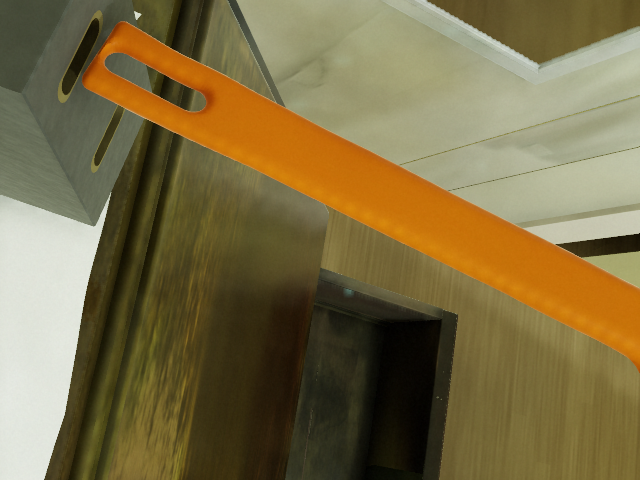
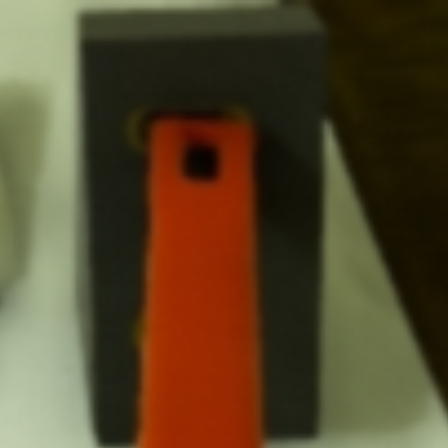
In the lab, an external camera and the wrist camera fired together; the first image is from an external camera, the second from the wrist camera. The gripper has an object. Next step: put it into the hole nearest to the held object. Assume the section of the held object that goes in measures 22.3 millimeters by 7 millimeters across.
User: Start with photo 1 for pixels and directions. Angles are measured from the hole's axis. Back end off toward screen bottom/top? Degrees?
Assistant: Toward screen bottom, 8.7°

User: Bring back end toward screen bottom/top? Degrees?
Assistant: Toward screen top, 8.7°

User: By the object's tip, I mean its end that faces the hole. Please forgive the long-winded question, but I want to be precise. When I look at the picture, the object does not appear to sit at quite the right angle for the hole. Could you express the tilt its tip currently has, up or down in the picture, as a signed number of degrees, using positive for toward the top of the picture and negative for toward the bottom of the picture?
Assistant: +8.7°

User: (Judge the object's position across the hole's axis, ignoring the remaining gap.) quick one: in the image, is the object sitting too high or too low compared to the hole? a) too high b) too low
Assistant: a

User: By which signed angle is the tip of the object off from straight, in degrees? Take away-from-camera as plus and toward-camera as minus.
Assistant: -6.9°
